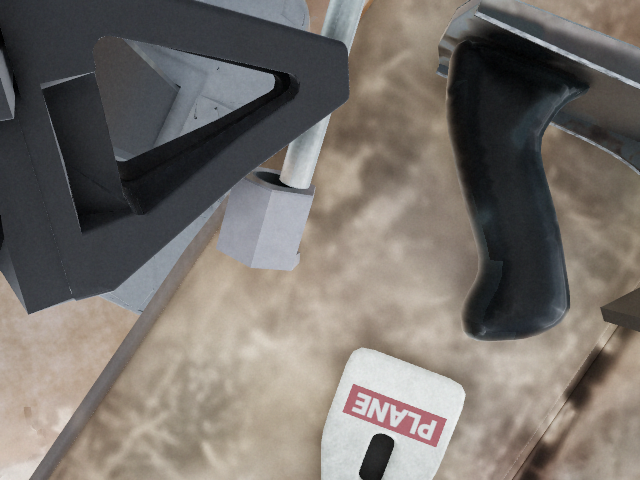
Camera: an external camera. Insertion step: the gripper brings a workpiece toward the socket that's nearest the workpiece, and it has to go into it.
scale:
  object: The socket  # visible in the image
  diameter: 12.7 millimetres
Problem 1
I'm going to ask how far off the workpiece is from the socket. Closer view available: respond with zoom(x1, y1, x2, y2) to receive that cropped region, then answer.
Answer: zoom(220, 120, 360, 260)
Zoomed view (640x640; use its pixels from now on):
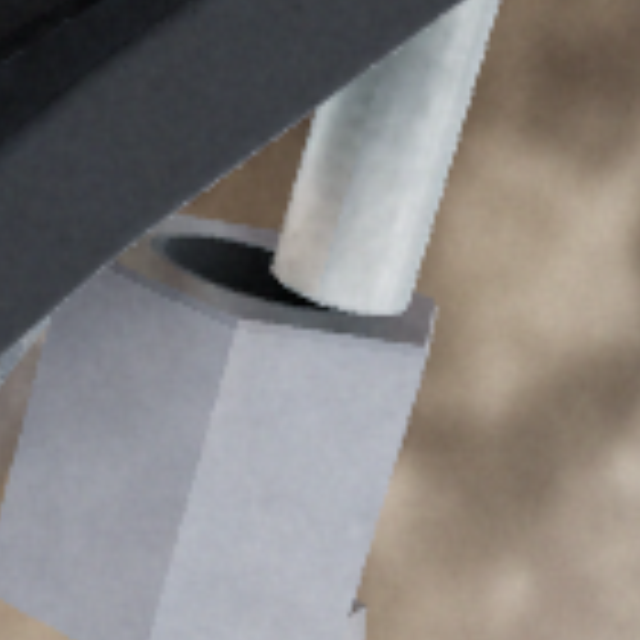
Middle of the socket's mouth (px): [261, 272]
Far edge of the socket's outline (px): [269, 250]
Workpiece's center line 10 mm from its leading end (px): [383, 138]
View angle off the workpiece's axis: 75.7 degrees
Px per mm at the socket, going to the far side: 3.8
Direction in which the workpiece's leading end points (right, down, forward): [-0.29, 0.90, 0.32]
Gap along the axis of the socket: 1.4 mm
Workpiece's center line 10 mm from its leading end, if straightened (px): [382, 138]
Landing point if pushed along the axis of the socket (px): [329, 321]
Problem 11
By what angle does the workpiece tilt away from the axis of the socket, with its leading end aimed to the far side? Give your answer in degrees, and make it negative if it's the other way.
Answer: 0.8
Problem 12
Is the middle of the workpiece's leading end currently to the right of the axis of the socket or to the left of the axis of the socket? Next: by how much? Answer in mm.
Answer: Right, 4.7 mm
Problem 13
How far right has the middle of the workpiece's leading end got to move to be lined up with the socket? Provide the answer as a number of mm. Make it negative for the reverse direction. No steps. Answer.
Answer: -4.7
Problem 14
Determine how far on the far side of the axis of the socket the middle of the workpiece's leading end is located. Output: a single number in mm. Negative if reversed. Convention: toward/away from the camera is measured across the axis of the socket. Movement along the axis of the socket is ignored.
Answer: -7.1
